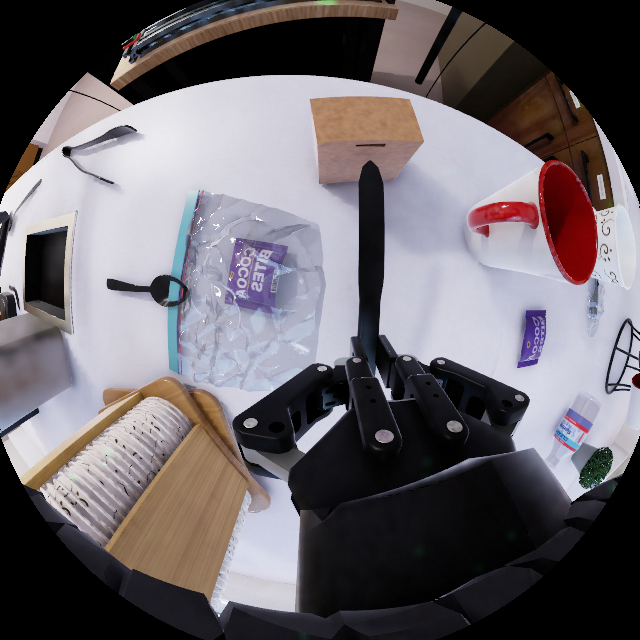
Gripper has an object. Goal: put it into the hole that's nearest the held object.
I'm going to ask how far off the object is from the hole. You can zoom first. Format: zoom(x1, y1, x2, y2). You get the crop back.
zoom(310, 110, 430, 230)
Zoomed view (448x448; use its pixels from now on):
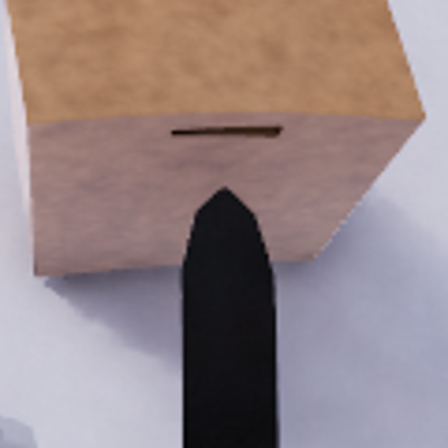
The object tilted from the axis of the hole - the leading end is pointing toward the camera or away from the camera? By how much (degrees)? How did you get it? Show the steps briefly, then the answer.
If it were straight, the object would be seen about 64° from end-on
It's seen about 72° from end-on
Its rear end leans 72 - 64 = 8° away from the camera, so its leading end points toward the camera
Final answer: Toward, 8°
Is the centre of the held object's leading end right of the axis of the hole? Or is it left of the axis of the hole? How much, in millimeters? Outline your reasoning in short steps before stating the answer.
Leading end at [224, 187], hole at [226, 133]
Gap along the axis ≈ 11.2 mm
Pushed straight in, it lands at [212, 133]
Its miss has a component of 13.2 px left
Scale that way ≈ 5.84 px/mm
Offset = 13.2 / 5.84 = 2.3 mm
Final answer: Left, 2.3 mm
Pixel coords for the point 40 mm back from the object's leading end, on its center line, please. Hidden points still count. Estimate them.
[229, 414]
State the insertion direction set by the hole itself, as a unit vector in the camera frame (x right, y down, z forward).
[-0.13, -0.97, -0.19]
